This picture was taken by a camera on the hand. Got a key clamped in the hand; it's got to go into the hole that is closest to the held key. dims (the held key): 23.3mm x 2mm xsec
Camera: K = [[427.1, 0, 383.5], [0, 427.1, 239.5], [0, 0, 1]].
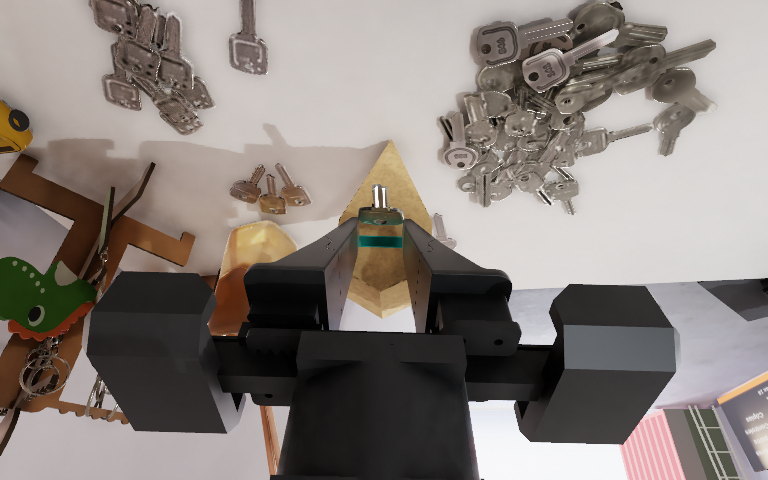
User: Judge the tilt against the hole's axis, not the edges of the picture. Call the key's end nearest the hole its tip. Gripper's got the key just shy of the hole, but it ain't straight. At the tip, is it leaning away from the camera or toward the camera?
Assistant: Away
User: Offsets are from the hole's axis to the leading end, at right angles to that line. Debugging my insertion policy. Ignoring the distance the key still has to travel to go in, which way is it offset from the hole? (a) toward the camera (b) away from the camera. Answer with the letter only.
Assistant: b
